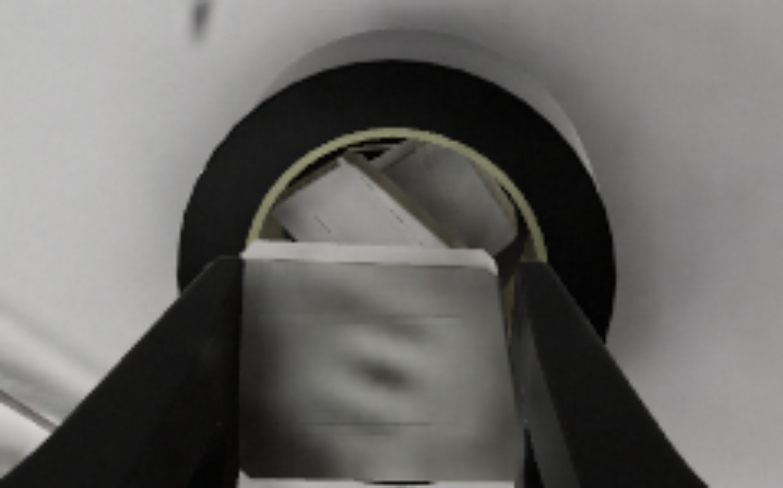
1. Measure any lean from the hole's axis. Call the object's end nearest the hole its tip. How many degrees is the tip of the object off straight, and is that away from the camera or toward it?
12°, away from the camera
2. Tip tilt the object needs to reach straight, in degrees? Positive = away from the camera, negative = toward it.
-12°
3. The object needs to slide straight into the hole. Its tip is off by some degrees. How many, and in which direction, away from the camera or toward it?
12 degrees, away from the camera.
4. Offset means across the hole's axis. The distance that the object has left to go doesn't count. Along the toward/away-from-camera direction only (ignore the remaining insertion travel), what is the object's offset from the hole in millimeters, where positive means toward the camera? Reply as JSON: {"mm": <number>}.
{"mm": 4.5}
